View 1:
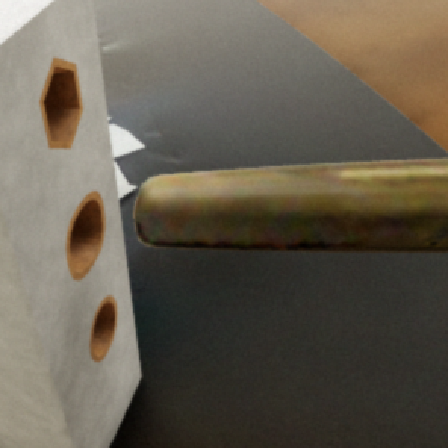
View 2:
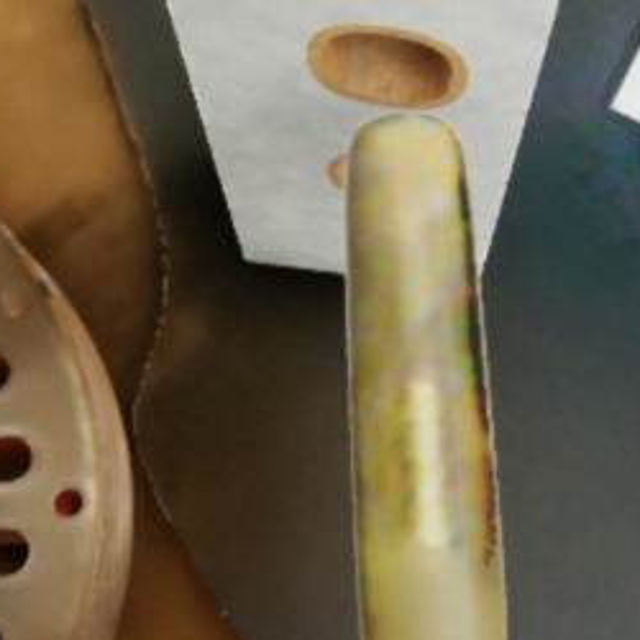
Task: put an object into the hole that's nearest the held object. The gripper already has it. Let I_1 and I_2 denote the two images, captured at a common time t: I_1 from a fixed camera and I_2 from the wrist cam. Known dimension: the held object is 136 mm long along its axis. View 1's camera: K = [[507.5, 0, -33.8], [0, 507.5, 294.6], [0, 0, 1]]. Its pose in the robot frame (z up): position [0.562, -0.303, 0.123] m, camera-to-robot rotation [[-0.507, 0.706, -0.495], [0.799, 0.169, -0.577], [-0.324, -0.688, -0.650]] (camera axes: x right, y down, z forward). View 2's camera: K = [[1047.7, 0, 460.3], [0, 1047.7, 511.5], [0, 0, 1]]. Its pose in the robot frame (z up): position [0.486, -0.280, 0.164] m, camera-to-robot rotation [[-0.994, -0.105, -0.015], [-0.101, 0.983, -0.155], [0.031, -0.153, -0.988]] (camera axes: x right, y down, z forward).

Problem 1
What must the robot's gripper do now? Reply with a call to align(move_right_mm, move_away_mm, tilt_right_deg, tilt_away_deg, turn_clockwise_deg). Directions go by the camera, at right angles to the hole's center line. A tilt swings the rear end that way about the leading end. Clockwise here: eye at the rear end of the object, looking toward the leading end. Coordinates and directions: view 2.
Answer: align(-2.4, 4.4, -9, 0, 0)
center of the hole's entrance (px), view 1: (86,235)
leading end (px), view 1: (137,211)
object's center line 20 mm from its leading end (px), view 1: (274,209)
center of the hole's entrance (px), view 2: (387,69)
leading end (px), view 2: (403,130)
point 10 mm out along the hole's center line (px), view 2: (376,158)
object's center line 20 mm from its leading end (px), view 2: (414,324)
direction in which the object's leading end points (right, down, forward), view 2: [-0.06, -0.99, 0.14]
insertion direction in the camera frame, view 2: [0.10, -0.98, 0.16]
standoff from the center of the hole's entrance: 8.9 mm
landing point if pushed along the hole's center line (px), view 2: (413,49)
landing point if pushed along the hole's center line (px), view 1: (89,208)
